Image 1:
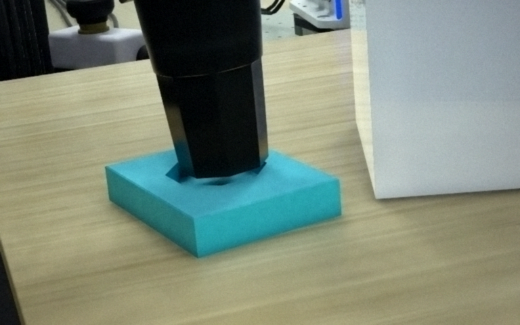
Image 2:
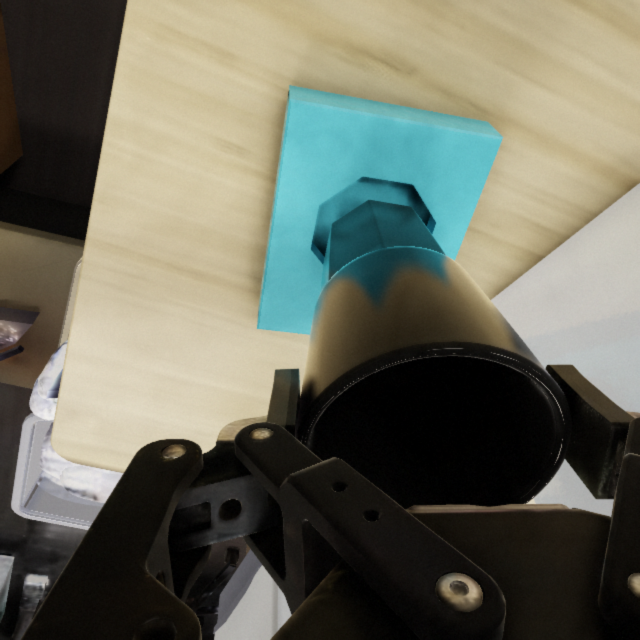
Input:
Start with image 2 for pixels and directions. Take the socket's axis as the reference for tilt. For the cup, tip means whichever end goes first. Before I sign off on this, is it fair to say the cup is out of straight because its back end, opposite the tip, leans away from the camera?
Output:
No
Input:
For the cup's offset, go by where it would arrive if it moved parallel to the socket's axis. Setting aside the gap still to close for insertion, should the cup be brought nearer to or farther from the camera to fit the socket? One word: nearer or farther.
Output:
nearer
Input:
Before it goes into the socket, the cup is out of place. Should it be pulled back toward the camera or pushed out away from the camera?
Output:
Pulled back
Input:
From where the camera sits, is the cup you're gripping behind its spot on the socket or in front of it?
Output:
Behind
